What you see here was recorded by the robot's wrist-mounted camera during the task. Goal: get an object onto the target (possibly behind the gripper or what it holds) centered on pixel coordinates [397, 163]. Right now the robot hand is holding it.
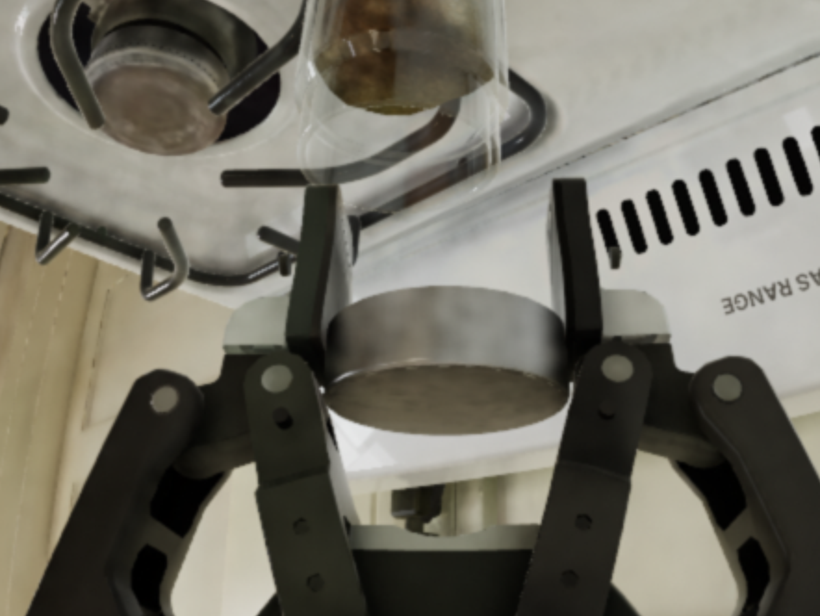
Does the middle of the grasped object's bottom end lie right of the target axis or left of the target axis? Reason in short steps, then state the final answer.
Leading end at (446, 335), target at (397, 163)
Gap along the axis ≈ 29.5 mm
Pushed straight on, it lands at (447, 199)
Its miss has a component of 50.4 px right
Scale that way ≈ 5.08 px/mm
Offset = 50.4 / 5.08 = 9.9 mm
=> right
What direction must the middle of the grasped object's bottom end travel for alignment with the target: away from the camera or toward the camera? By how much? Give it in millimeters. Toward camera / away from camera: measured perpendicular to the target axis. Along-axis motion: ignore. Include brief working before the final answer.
Leading end at (446, 335), target at (397, 163)
Gap along the axis ≈ 29.5 mm
Pushed straight on, it lands at (447, 199)
Its miss has a component of 34.9 px away from the camera
Scale that way ≈ 2.7 px/mm
Offset = 34.9 / 2.7 = 12.9 mm
=> toward, 12.9 mm
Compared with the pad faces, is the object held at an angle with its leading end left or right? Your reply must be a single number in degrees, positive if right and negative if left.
0
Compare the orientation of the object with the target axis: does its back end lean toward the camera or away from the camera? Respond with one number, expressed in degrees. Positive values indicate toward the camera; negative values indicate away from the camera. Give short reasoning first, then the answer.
If it were straight, the object would be seen about 69° from end-on
It's seen about 68° from end-on
Its back end leans 69 - 68 = 1° toward the camera, so its leading end points away from the camera
=> +1
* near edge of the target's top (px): (396, 99)
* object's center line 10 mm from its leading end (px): (446, 385)
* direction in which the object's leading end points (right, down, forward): [0.00, -0.89, 0.46]
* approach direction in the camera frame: [0.00, -0.90, 0.44]
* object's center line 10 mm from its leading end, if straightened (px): (445, 386)
